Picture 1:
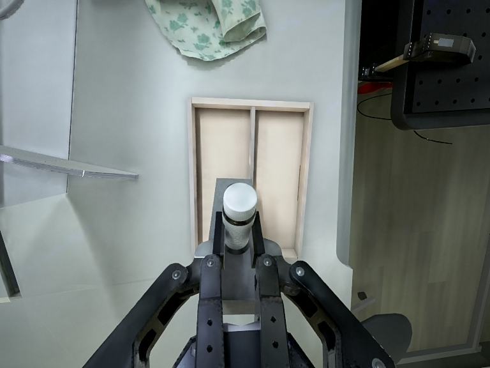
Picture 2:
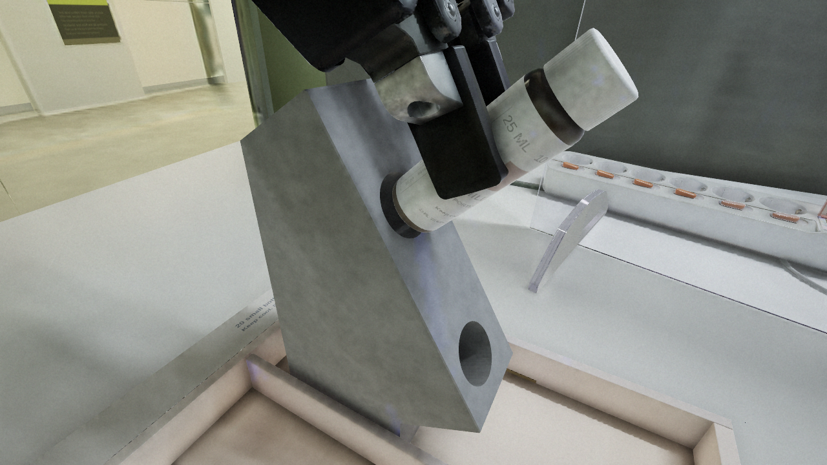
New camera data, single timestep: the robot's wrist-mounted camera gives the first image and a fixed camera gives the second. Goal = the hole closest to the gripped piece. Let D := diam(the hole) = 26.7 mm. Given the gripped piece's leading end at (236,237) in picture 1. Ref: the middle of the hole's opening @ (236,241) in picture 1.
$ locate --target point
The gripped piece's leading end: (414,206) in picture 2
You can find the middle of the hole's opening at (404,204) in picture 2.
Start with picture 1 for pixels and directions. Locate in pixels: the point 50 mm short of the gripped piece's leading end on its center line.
(238,215)
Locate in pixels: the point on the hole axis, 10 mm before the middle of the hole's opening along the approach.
(237,235)
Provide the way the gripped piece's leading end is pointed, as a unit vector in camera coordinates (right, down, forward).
[-0.07, 0.57, 0.82]
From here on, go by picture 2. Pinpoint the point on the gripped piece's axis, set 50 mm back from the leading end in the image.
(523,128)
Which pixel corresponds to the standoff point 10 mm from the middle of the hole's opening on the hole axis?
(424,197)
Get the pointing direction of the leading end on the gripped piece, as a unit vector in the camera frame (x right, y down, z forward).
[-0.64, 0.42, 0.64]
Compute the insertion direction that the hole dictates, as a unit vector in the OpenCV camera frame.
[-0.76, 0.23, 0.61]
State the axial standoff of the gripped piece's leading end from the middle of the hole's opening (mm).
3.7 mm
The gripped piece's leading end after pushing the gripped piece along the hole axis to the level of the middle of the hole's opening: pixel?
(407,209)
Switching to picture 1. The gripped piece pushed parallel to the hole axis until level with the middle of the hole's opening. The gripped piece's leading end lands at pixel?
(236,239)
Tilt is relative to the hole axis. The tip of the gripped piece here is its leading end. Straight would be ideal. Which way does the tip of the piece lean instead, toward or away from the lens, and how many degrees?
Away from the lens, 13°
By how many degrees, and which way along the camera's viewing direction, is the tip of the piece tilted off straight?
13° away from the camera
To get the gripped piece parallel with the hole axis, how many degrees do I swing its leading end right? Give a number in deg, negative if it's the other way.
+1
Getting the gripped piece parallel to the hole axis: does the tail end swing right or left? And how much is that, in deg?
left, 1 degree
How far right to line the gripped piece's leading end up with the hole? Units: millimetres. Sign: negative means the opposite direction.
+0.6
